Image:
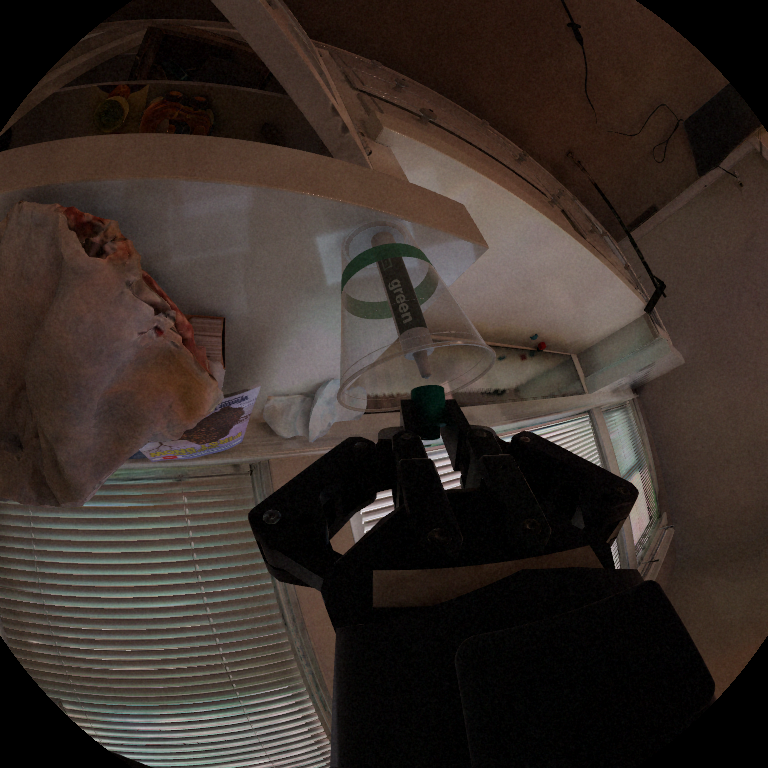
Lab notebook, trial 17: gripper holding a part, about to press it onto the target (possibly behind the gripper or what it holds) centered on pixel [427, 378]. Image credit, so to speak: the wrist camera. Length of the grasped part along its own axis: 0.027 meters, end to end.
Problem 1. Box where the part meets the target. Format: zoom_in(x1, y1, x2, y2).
zoom_in(380, 350, 480, 450)
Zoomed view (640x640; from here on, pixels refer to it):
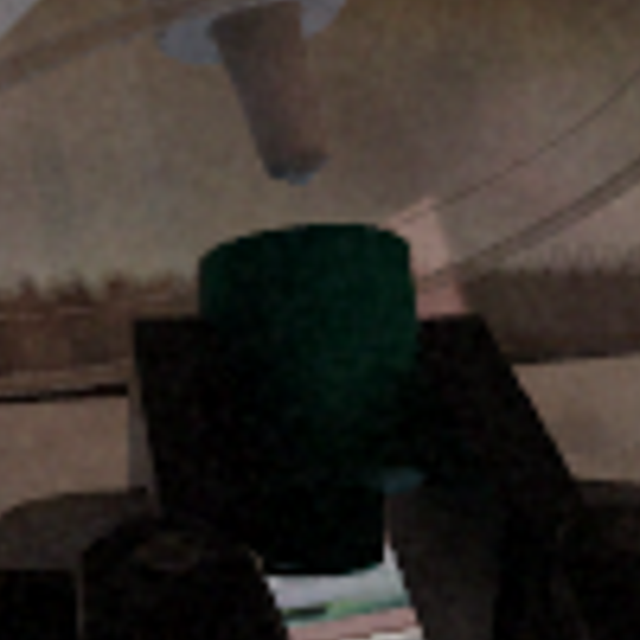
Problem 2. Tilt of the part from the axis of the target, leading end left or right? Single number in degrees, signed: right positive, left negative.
12.4
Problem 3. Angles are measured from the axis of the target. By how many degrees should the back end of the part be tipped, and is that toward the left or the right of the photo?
12.4°, toward the right.
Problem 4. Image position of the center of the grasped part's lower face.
(302, 251)
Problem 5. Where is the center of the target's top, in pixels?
(303, 179)
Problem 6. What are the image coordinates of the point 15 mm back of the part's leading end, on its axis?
(312, 424)
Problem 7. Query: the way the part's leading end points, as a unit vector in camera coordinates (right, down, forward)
[-0.02, -0.95, 0.31]
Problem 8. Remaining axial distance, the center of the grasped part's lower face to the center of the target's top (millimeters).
6.2 mm
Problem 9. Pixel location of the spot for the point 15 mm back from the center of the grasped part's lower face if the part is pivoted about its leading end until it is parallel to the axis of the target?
(350, 418)
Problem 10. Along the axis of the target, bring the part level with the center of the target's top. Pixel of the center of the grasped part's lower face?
(282, 184)
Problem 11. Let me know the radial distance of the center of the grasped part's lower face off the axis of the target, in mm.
1.8
